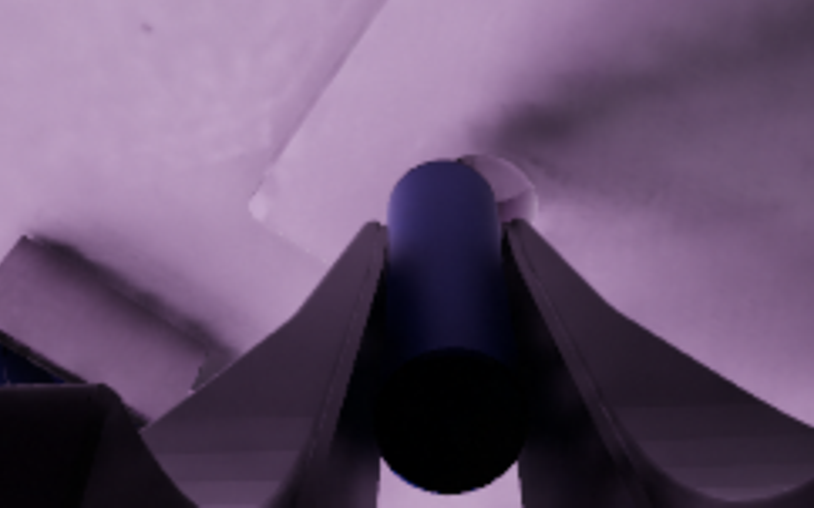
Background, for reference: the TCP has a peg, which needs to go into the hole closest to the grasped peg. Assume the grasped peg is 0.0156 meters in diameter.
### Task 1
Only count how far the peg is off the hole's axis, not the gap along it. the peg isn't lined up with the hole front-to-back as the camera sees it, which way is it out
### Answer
forward, toward the camera

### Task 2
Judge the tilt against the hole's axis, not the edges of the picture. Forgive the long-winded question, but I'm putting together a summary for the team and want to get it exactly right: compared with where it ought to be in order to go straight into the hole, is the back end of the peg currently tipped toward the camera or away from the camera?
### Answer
Toward

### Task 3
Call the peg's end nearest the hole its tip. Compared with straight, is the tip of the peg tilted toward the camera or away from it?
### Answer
The tip is tilted 10.5° away from the camera.

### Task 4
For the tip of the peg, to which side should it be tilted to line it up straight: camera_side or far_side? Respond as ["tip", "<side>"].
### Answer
["tip", "camera_side"]

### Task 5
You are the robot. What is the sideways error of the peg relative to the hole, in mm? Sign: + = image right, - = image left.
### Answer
-6 mm

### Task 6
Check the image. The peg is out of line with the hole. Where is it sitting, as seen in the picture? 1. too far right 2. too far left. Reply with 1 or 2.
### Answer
2

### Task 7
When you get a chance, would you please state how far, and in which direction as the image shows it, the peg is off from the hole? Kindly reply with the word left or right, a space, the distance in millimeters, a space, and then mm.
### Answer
left 6 mm

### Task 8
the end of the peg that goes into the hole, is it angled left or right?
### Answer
left

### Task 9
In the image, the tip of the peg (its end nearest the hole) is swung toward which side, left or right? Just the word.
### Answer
left

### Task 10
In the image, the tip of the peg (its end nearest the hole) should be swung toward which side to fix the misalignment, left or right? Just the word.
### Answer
right
